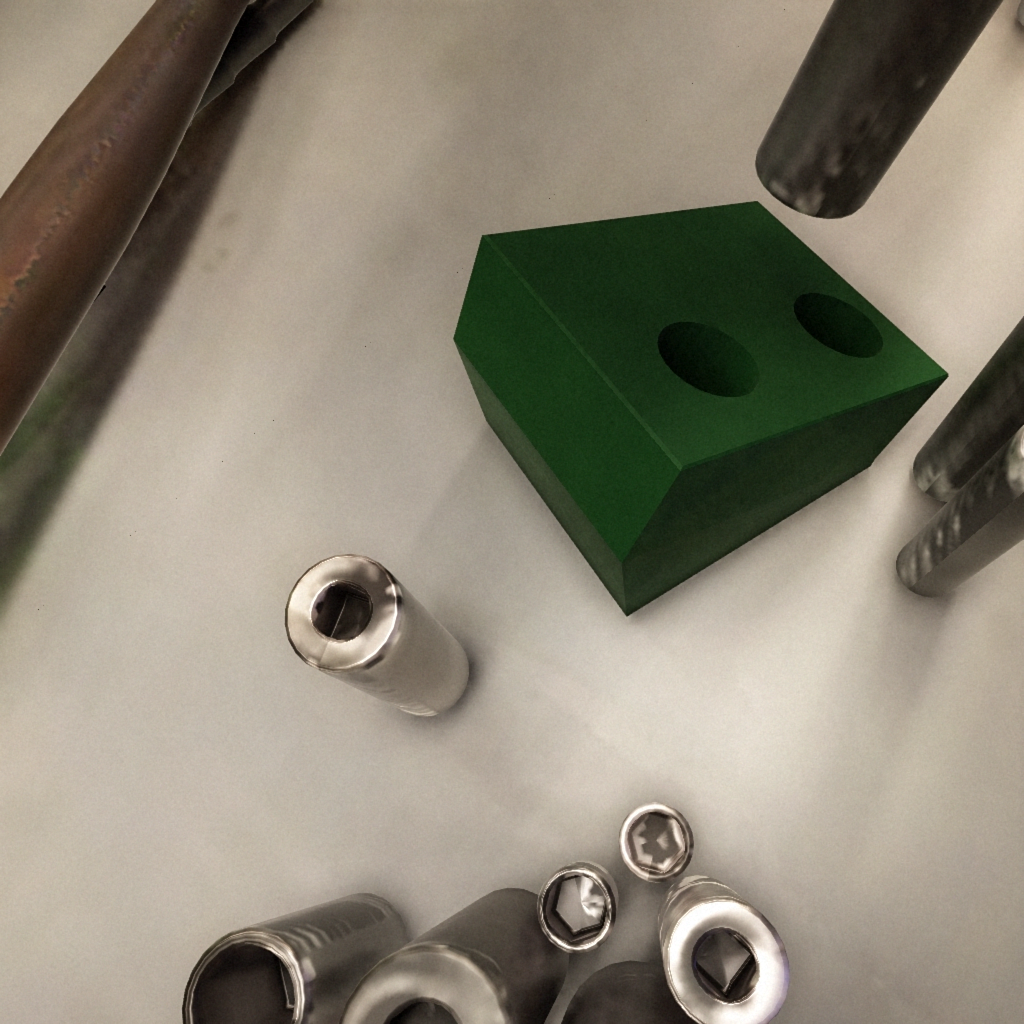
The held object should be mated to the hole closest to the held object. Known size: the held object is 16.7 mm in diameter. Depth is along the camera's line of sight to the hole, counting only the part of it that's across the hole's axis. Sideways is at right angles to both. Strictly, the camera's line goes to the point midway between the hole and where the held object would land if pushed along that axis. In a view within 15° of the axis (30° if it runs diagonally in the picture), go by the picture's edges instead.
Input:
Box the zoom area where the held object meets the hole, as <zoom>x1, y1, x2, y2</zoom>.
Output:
<zoom>450, 0, 1020, 570</zoom>
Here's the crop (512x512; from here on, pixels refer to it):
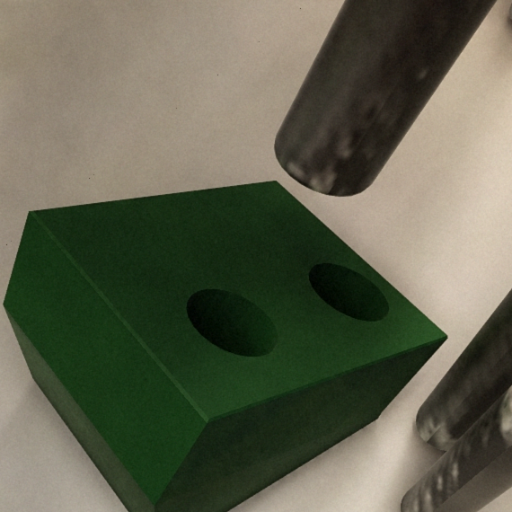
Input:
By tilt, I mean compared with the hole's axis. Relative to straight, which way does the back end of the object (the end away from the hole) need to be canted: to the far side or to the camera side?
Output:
Far side
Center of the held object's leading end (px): (322, 162)
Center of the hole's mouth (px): (232, 321)
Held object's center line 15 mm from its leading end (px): (373, 74)
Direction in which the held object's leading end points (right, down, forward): [-0.18, 0.49, 0.85]
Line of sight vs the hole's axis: 57°
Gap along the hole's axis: 33 mm
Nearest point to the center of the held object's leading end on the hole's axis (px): (325, 163)
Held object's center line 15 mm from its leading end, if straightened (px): (377, 66)
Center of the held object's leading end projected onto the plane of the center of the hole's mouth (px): (229, 320)
